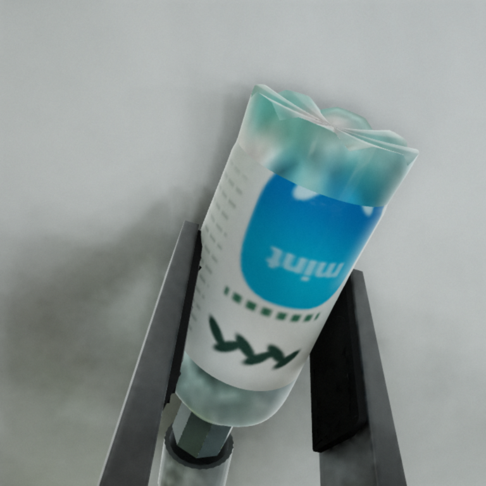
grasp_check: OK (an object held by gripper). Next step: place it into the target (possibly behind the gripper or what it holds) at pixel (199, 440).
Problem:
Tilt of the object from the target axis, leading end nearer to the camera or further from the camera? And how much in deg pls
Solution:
further, 5 deg
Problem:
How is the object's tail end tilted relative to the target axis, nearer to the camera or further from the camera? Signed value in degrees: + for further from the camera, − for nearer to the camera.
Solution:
-5
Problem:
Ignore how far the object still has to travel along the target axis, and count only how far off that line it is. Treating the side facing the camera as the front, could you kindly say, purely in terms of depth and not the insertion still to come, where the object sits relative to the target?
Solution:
In front of it
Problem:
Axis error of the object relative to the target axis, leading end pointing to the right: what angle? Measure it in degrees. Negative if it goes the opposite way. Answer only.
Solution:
-9
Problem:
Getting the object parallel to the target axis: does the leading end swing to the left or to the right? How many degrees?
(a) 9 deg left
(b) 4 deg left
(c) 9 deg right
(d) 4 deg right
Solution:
c
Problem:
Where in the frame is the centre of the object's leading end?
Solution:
[199, 433]
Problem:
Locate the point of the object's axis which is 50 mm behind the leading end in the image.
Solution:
[246, 324]
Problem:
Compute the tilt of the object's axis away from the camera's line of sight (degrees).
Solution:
41 deg
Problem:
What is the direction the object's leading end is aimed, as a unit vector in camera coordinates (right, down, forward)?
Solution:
[-0.33, 0.84, 0.44]
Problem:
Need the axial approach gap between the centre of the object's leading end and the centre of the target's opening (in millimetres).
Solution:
5 mm
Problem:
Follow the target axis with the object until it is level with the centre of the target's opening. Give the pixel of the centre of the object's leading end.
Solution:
[197, 444]
